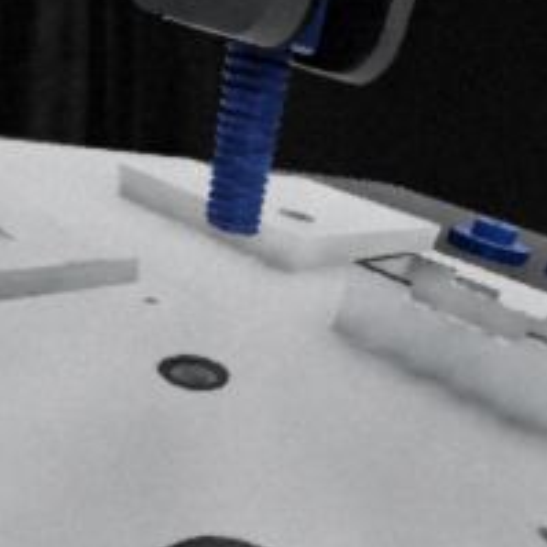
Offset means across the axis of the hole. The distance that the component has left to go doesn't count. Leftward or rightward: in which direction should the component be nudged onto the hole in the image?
Leftward
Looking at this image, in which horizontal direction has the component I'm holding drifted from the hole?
To the right.
